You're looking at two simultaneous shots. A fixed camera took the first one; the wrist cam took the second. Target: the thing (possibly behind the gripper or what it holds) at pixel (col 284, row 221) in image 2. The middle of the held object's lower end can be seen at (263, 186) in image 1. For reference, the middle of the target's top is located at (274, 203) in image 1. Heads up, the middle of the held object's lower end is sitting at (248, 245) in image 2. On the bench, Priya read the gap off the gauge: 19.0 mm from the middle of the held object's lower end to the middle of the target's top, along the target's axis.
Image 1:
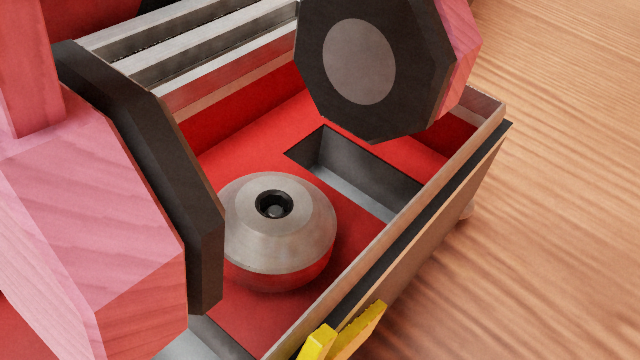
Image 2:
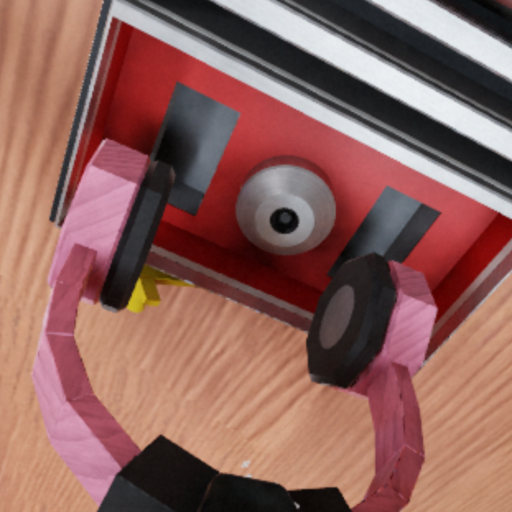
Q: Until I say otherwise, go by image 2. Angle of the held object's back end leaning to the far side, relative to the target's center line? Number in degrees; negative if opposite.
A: 0.0
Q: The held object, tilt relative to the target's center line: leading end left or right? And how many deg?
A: Left, 4.5 degrees
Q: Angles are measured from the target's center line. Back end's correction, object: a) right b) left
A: b
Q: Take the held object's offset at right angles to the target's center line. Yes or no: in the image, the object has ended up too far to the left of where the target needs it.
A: Yes
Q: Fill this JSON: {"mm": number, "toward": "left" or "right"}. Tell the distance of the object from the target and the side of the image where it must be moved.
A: {"mm": 11.2, "toward": "right"}
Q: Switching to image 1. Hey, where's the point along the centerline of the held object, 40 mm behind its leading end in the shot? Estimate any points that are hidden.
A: (279, 28)
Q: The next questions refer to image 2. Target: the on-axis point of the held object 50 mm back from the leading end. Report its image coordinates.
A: (244, 341)
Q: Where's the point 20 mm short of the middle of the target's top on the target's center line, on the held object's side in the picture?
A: (281, 249)
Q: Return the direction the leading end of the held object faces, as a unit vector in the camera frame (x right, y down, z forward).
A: [0.02, -0.61, 0.79]
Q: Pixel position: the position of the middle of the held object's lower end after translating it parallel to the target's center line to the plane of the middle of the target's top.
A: (254, 218)
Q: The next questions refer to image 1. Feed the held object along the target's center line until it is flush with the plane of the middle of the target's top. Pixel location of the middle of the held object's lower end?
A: (260, 233)
